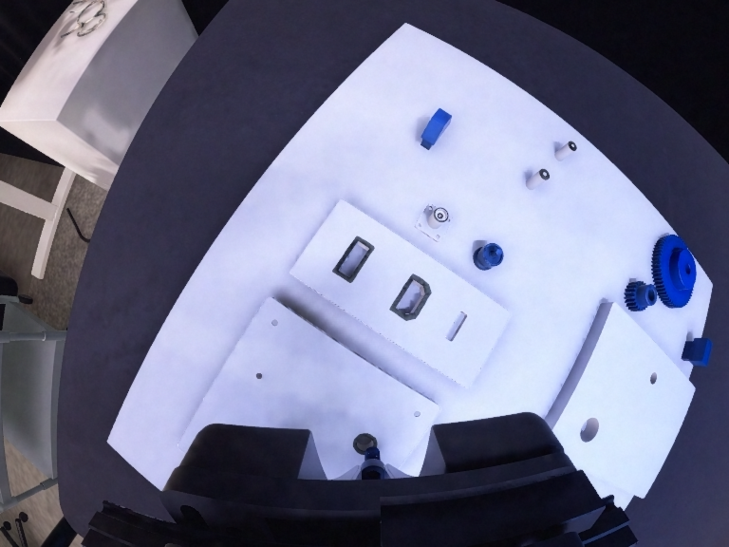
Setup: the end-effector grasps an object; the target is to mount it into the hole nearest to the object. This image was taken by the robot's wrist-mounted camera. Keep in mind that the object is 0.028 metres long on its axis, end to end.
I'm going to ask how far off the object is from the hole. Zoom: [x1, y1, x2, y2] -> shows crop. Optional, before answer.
[320, 410, 420, 510]
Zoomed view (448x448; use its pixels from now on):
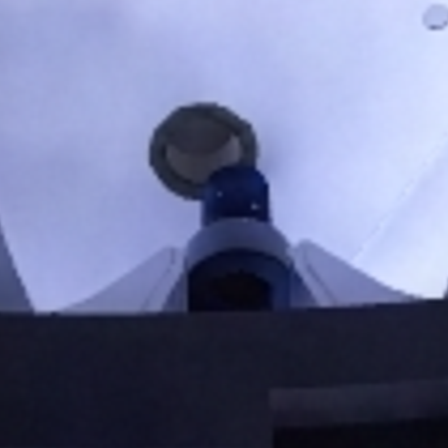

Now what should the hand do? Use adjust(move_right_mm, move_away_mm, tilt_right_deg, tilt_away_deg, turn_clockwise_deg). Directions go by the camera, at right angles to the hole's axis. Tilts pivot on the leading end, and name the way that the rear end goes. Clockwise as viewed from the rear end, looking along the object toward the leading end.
adjust(-3.0, -5.4, 4, -1, 0)
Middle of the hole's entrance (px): (204,153)
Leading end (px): (235,191)
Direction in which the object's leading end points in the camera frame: [0.01, 0.11, 0.99]
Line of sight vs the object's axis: 25°
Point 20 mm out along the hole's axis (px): (214,221)
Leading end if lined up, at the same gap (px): (204,155)
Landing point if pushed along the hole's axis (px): (235,188)
